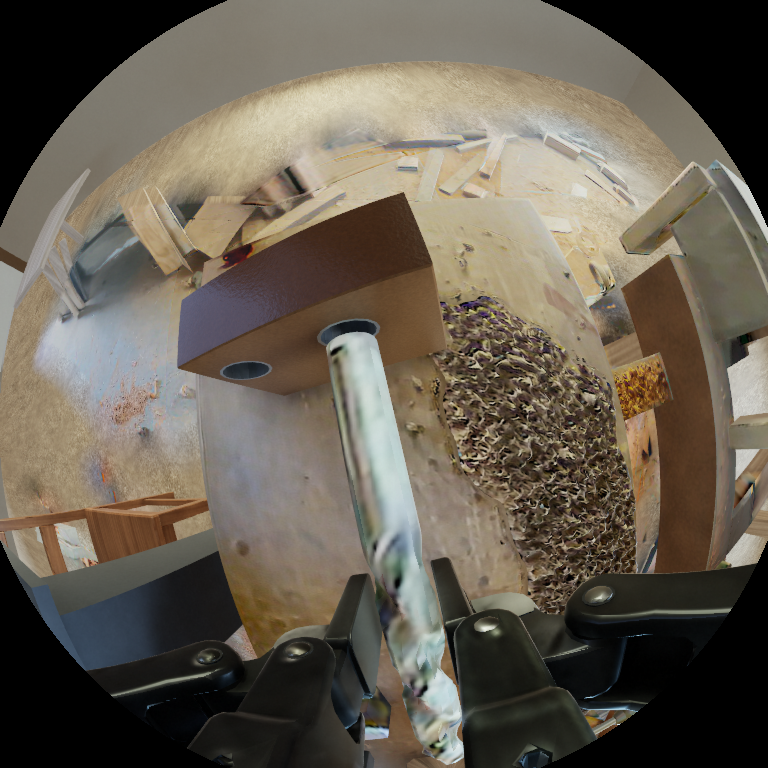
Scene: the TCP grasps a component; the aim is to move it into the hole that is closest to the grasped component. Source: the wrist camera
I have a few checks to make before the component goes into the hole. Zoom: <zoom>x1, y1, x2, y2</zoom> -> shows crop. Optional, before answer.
<zoom>210, 290, 490, 570</zoom>
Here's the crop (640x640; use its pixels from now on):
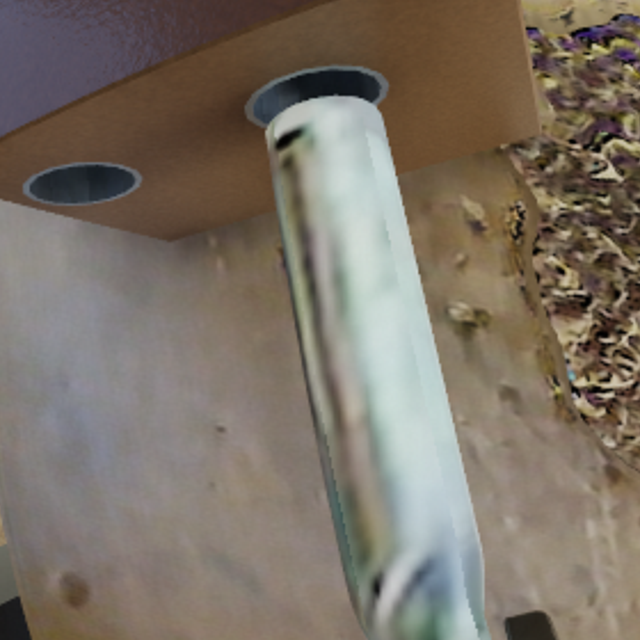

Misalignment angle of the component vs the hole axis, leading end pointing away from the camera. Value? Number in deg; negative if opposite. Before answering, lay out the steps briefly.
If it were straight, the component would be seen about 68° from end-on
It's seen about 60° from end-on
Its back end leans 68 - 60 = 8° toward the camera, so its leading end points away from the camera
Answer: 8

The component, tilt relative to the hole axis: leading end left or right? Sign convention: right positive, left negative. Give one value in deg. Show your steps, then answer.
Leading end at [323, 128]
50 mm back along its center line: [391, 466]
If it were straight, that would be at [393, 461]
The difference has a component of 3.0 px left
At about 7.44 px/mm, that's 3.0 / 7.44 = 0.4 mm
Its back end leans asin(0.4 / 50) = 0° that way
Answer: 0

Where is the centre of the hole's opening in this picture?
[317, 100]

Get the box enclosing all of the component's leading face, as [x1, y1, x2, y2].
[266, 96, 381, 157]

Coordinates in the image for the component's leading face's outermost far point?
[329, 155]

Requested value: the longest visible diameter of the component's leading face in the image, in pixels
118 px

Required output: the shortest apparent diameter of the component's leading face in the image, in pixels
59 px

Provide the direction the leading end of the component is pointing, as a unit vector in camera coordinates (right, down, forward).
[-0.21, -0.91, 0.36]

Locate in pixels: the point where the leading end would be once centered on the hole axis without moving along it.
[322, 129]

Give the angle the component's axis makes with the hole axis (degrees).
8 degrees
